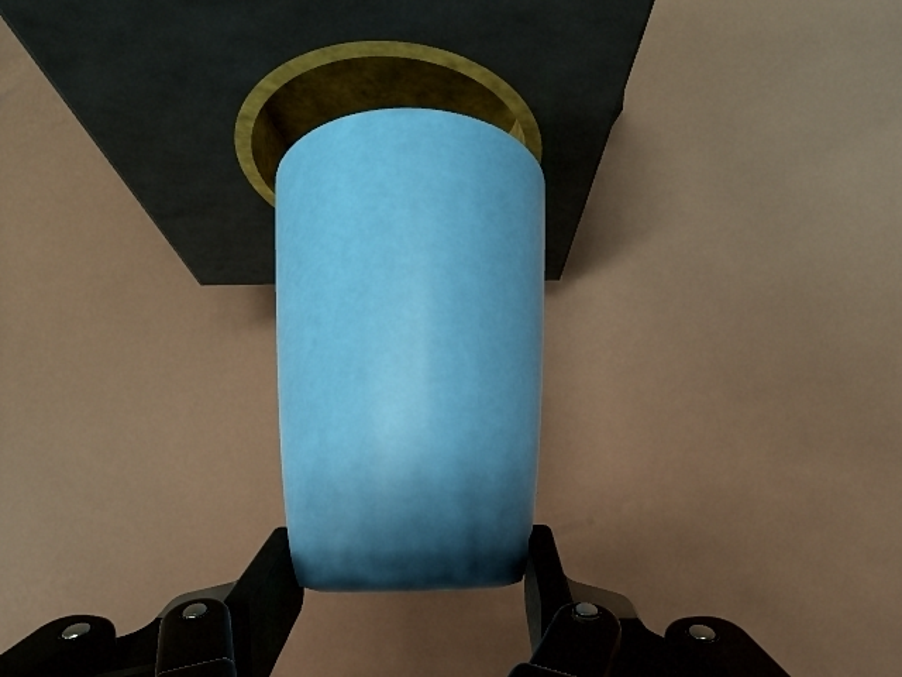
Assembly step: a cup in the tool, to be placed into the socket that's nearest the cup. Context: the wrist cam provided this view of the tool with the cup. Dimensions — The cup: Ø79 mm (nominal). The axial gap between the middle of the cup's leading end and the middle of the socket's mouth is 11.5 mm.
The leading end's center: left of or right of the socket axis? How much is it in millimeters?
right, 6 mm
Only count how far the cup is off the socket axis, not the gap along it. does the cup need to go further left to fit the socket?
yes
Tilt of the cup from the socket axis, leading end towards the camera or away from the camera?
towards
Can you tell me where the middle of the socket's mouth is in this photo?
[391, 165]
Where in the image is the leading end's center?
[412, 196]
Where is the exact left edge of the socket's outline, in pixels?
[253, 161]
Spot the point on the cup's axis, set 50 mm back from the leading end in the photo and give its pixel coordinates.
[411, 354]
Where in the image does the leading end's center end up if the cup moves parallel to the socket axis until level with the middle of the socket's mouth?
[412, 165]
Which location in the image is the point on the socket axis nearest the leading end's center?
[390, 196]
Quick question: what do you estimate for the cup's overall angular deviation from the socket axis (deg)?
4°
